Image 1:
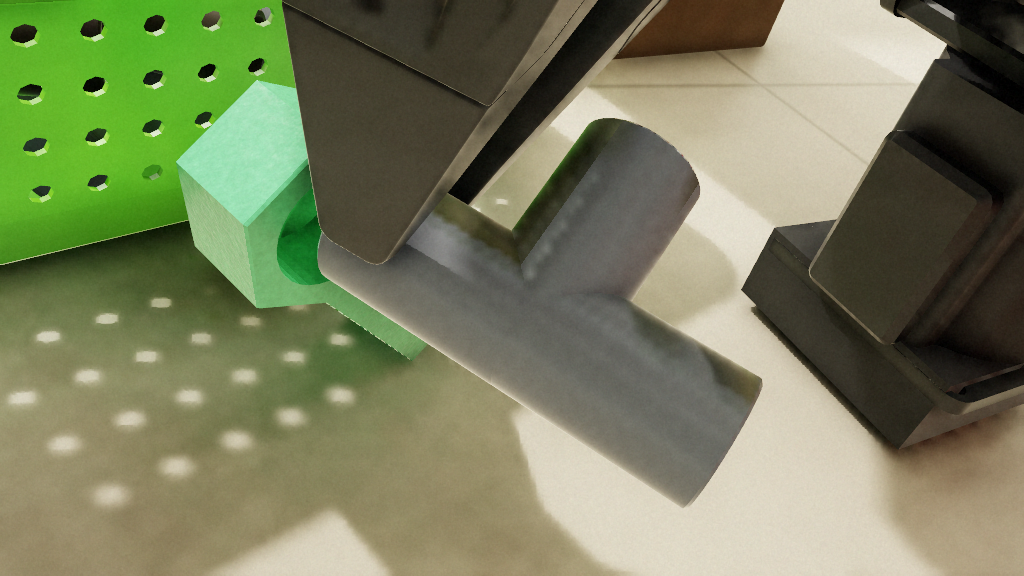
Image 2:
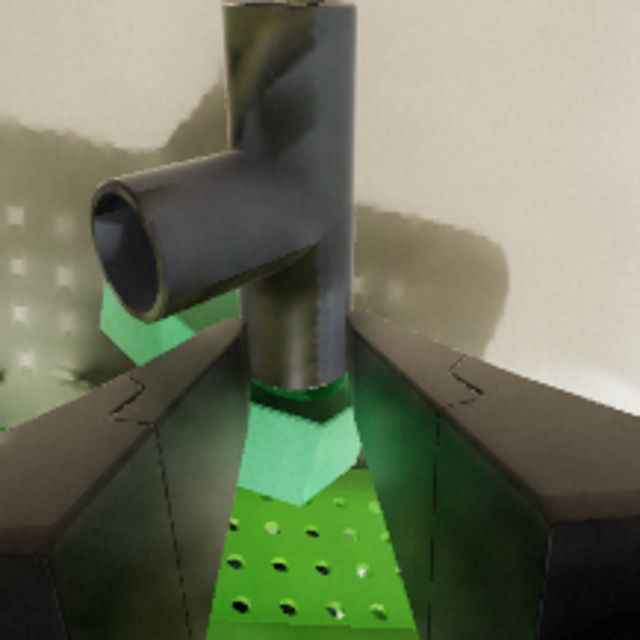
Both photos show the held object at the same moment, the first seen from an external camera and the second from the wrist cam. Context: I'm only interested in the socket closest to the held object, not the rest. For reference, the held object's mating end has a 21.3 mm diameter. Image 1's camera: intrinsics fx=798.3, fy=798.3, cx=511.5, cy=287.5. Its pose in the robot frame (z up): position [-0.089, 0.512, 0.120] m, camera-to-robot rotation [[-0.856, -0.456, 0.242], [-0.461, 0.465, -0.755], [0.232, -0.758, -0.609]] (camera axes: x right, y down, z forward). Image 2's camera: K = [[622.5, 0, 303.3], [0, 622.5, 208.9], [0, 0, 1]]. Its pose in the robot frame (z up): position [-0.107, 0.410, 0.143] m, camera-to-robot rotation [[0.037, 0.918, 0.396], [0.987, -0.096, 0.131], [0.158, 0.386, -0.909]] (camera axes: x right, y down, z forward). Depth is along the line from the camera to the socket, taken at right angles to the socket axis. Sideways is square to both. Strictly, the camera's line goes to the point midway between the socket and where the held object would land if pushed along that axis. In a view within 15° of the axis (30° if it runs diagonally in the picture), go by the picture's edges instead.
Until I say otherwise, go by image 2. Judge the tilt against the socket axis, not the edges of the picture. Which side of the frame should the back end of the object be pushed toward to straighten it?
Right

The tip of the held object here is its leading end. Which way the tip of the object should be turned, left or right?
It should be turned to the left.

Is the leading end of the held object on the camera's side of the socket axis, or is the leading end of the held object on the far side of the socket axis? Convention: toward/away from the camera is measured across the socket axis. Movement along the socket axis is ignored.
Camera's side

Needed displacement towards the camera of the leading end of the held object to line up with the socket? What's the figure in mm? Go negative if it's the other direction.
-5

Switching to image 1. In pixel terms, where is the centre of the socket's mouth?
(335, 228)

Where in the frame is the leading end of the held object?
(360, 219)

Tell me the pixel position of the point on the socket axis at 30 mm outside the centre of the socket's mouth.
(459, 335)

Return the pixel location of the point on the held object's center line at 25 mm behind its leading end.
(489, 299)

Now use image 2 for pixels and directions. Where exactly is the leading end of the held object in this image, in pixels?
(297, 357)

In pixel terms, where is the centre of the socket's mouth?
(292, 363)

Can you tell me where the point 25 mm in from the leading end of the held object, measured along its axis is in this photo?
(294, 238)

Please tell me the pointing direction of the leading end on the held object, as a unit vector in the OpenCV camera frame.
[0.02, 0.94, 0.35]

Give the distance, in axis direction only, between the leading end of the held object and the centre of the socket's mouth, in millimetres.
5

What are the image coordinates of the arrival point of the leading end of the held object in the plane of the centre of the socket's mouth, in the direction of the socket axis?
(291, 377)

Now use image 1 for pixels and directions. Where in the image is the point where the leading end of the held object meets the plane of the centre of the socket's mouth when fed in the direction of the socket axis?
(342, 204)

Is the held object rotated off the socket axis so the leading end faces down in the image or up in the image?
Down

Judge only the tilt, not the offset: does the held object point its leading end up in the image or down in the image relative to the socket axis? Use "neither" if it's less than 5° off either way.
Down
